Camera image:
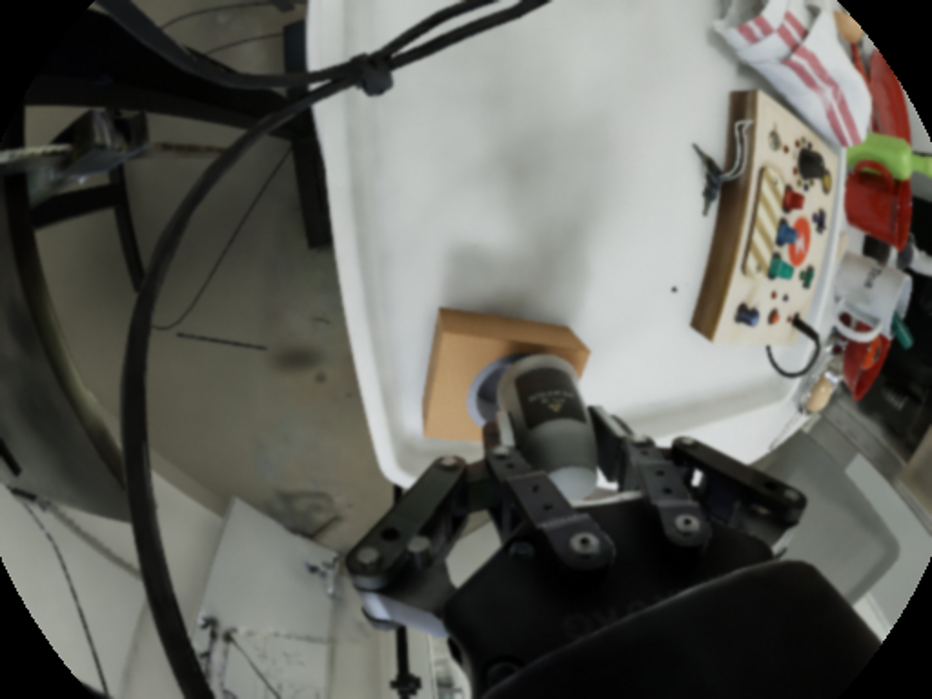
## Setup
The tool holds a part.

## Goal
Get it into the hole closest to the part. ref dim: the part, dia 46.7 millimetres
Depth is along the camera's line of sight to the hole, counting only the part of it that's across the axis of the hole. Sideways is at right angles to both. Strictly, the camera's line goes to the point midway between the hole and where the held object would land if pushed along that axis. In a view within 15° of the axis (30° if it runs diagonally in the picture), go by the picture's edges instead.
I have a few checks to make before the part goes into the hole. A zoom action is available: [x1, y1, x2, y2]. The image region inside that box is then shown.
[370, 280, 620, 530]
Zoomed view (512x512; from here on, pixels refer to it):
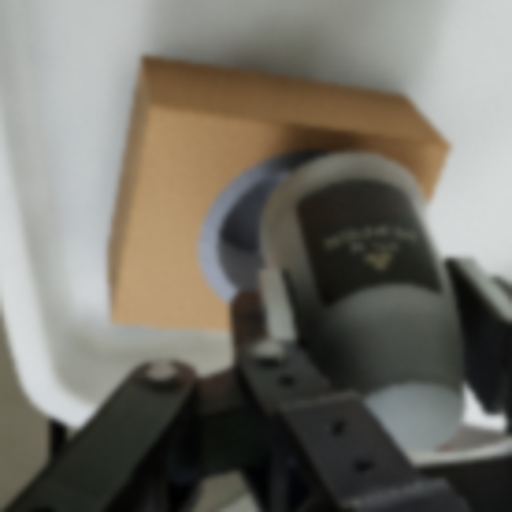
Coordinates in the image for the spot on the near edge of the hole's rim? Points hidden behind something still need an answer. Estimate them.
(265, 178)
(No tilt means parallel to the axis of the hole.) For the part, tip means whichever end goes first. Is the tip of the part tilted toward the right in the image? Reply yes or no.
yes
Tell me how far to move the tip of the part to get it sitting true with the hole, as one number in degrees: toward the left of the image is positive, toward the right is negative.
8°
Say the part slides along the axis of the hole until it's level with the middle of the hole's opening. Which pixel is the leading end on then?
(332, 206)
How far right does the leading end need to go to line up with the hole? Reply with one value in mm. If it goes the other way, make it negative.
-13.3
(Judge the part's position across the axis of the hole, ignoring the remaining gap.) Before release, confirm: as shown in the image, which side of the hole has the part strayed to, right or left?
Right
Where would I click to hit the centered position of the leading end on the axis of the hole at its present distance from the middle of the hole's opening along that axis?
(306, 260)
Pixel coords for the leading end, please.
(343, 225)
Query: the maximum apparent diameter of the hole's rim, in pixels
163
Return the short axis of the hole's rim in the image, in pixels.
128
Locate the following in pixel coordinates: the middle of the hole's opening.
(297, 239)
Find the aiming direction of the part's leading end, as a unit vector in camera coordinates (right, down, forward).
[0.00, -0.48, 0.88]
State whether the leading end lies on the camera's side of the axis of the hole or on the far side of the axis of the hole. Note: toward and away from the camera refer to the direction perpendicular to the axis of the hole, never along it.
Camera's side
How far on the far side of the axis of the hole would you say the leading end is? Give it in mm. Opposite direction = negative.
-5.1
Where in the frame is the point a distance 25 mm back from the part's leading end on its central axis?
(360, 284)
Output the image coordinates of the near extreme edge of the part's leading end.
(312, 158)
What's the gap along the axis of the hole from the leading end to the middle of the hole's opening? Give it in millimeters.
9.9 mm
